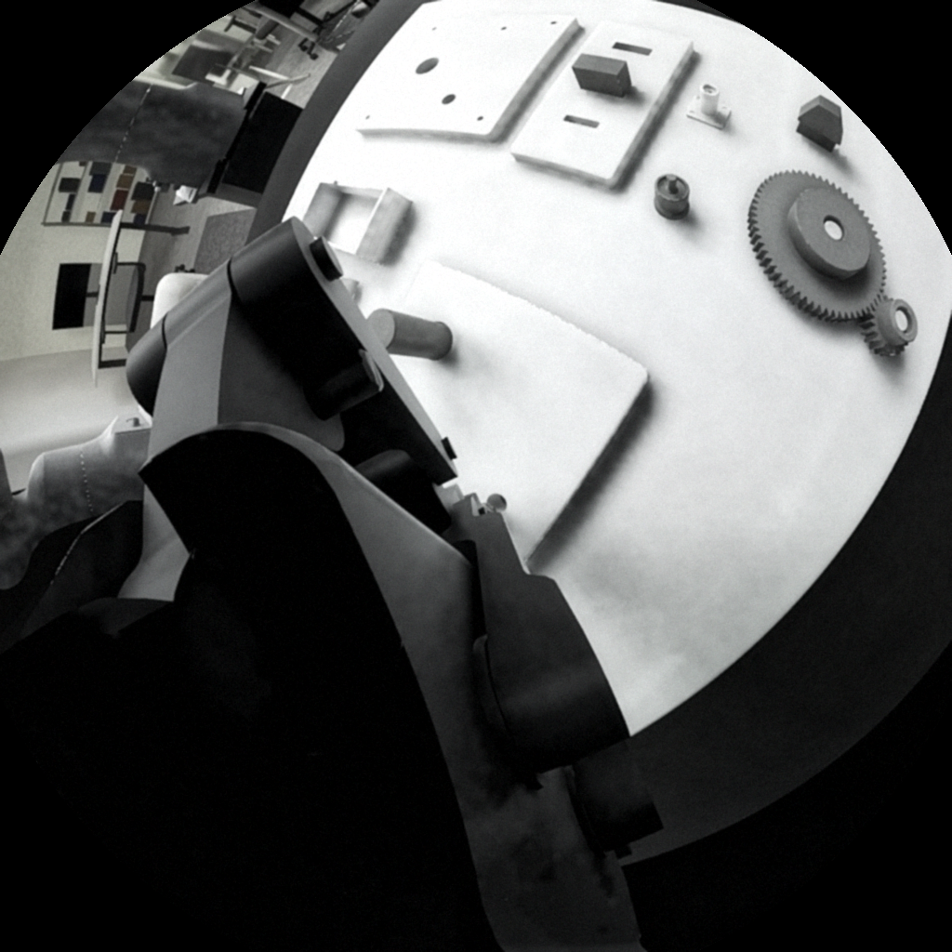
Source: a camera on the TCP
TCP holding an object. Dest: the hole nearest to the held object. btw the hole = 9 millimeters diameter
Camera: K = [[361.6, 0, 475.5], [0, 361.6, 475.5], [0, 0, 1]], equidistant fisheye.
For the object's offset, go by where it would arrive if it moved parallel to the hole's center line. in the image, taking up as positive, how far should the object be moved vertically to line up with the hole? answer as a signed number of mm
+2 mm
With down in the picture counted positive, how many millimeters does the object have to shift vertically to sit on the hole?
-2 mm
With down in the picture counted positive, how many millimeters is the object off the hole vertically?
2 mm
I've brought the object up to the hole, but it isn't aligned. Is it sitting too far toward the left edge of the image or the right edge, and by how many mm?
The left edge, 3 mm
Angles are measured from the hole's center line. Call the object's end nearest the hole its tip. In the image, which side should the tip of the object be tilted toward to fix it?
Right
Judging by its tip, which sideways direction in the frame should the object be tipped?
Right
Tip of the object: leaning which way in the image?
Left
